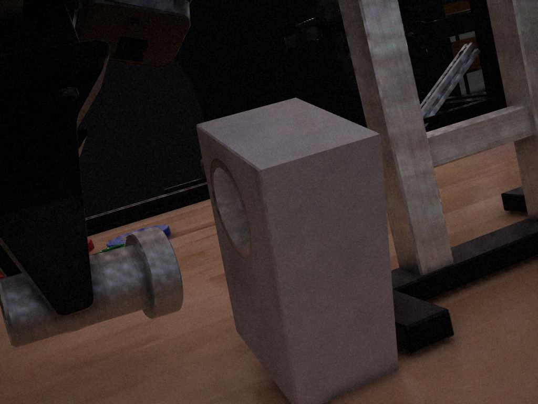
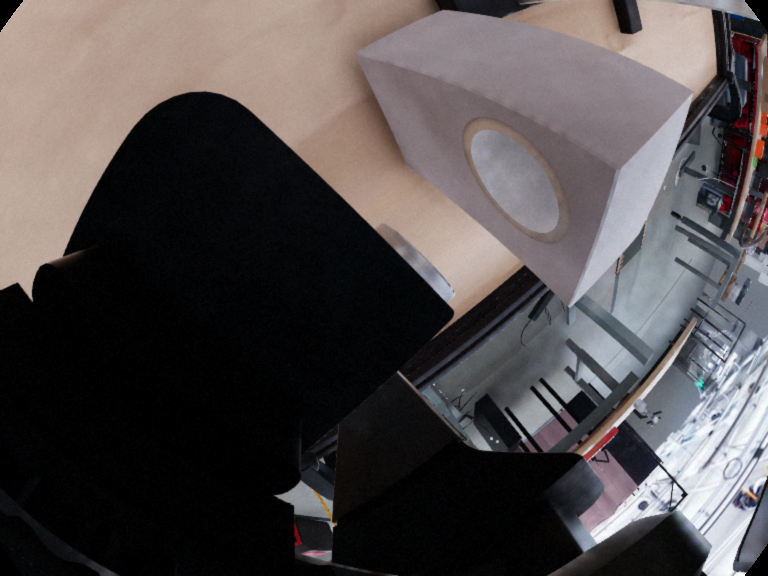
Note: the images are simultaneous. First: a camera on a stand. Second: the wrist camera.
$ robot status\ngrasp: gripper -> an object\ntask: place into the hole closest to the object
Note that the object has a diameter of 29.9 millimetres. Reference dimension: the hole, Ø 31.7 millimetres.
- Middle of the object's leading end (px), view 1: (167, 268)
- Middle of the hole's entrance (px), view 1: (229, 208)
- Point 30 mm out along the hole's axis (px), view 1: (152, 233)
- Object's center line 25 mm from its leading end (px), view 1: (95, 288)
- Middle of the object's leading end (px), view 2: (418, 259)
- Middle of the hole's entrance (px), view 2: (512, 183)
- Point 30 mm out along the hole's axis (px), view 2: (423, 251)
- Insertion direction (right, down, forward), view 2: [0.79, -0.62, -0.02]
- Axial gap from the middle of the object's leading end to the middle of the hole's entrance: 30 mm
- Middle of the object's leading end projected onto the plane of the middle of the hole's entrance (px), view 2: (494, 199)
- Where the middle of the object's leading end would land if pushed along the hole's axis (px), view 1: (247, 241)

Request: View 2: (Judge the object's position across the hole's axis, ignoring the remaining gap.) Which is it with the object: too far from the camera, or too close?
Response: Too far from the camera, 16 mm.

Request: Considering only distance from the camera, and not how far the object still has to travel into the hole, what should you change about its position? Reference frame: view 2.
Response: Move it closer to the camera

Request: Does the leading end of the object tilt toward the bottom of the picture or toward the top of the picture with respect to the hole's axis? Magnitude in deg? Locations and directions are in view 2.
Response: Up, 8°

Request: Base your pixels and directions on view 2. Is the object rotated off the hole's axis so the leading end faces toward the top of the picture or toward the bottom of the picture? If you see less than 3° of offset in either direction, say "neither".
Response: Up
